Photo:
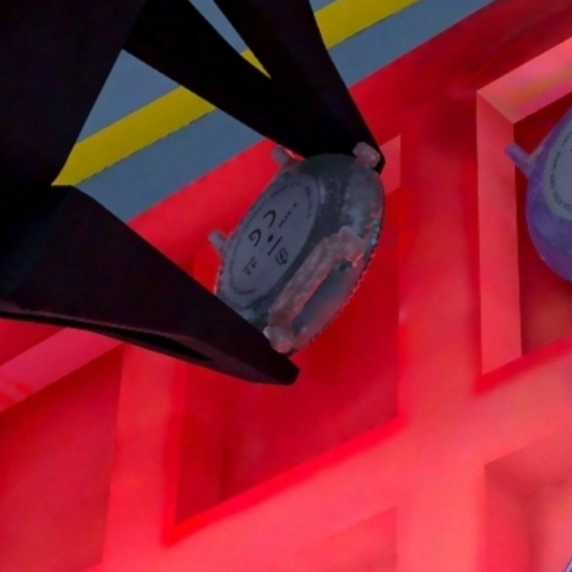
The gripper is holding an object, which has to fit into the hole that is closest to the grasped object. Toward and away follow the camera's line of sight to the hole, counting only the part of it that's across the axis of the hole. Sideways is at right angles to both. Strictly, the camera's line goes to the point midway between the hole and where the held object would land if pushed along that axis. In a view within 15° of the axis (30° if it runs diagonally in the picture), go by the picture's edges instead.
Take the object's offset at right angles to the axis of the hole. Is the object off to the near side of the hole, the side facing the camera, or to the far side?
near

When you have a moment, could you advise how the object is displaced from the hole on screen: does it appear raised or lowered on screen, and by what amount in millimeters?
Raised, 12.3 mm

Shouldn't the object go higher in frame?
No

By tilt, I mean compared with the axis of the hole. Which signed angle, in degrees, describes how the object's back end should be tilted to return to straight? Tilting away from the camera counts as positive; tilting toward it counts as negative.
-7°

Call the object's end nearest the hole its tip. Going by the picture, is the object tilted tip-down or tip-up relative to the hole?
tip-up
